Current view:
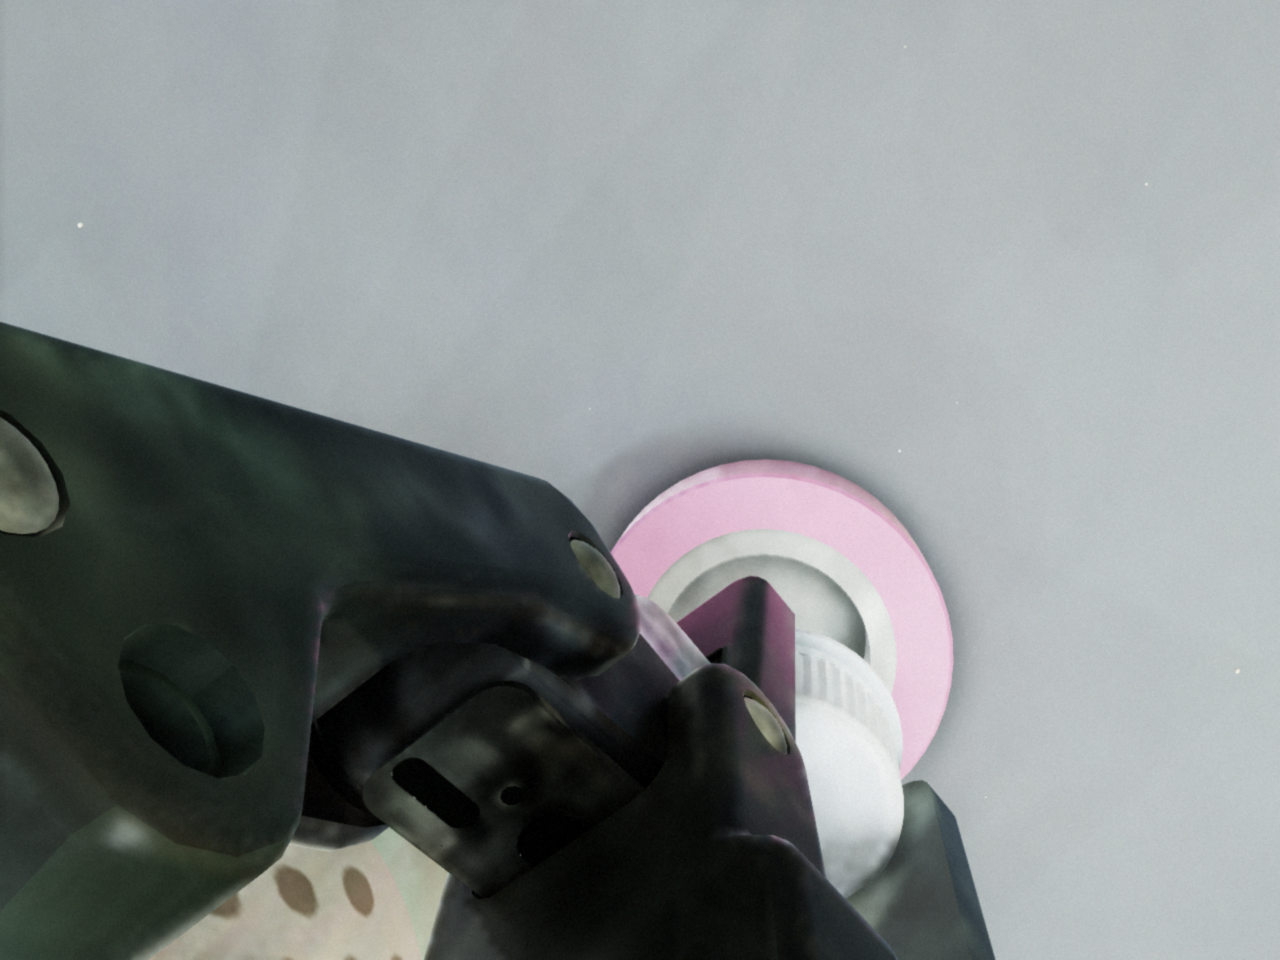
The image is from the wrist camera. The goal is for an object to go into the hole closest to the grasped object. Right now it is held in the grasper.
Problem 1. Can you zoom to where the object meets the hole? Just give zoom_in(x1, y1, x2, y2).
zoom_in(530, 370, 1030, 870)
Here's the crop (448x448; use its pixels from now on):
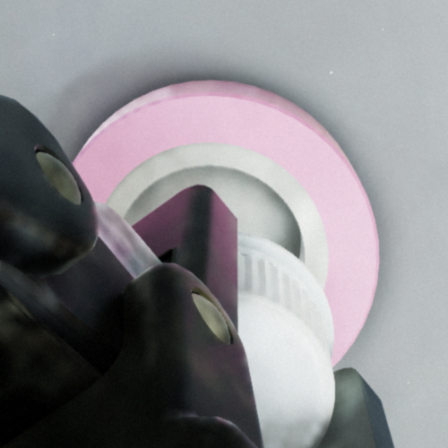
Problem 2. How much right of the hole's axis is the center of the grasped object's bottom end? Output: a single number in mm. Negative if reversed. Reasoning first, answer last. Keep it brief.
Leading end at (222, 329), hole at (209, 257)
Gap along the axis ≈ 32.4 mm
Pushed straight in, it lands at (223, 259)
Its miss has a component of 14.0 px right
Scale that way ≈ 6.48 px/mm
Offset = 14.0 / 6.48 = 2.2 mm
Answer: 2.2
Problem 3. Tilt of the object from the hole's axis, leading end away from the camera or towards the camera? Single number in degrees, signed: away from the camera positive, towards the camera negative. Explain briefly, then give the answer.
If it were straight, the object would be seen about 19° from end-on
It's seen about 27° from end-on
Its tail end leans 27 - 19 = 8° away from the camera, so its leading end points towards the camera
Answer: -8
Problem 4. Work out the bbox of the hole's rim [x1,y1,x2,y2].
[115, 165, 304, 348]
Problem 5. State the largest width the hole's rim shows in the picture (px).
190 px
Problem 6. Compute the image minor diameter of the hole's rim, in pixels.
182 px
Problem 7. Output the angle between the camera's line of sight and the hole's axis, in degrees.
16°
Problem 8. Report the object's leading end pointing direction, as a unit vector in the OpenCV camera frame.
[0.11, -0.26, 0.96]
